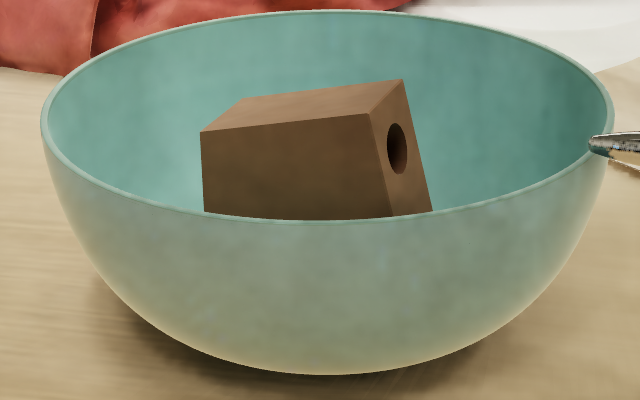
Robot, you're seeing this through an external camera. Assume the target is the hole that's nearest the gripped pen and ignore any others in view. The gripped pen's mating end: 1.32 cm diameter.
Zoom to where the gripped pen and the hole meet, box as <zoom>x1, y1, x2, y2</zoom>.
<zoom>270, 20, 640, 390</zoom>
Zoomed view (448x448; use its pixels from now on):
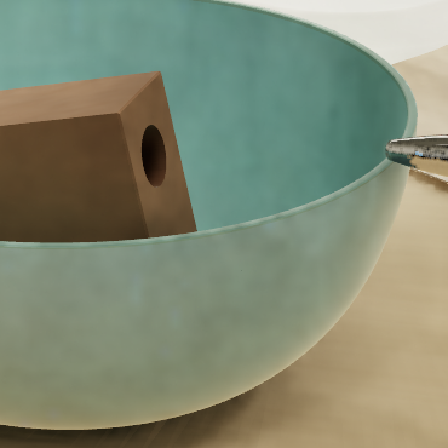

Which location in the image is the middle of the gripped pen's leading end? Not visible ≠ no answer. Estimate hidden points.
[386, 149]

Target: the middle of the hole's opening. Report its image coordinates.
[154, 156]

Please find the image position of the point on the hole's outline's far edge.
[165, 155]

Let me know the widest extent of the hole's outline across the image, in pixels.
63 px

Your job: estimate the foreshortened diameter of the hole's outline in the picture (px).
24 px

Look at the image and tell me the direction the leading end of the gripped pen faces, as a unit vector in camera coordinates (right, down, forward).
[-0.91, -0.11, 0.40]

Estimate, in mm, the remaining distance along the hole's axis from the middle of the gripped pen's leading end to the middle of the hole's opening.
53.7 mm

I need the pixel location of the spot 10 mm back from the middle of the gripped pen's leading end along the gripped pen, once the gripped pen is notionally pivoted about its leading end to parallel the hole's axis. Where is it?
[432, 145]

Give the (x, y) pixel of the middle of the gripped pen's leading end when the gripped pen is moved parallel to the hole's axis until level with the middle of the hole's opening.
[162, 170]

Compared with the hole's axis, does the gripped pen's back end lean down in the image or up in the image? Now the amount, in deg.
Down, 11°

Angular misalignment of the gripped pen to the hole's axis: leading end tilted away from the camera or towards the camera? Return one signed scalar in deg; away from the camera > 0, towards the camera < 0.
-1

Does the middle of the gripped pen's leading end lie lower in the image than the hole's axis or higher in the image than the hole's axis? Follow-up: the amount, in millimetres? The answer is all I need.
Lower, 3.5 mm

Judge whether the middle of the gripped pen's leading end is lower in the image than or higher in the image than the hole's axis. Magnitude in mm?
Lower, 3.5 mm

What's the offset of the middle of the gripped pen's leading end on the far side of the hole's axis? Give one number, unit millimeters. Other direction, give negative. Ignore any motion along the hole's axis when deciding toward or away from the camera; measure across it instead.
4.1

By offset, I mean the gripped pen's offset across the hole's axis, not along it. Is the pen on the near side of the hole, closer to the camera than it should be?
No
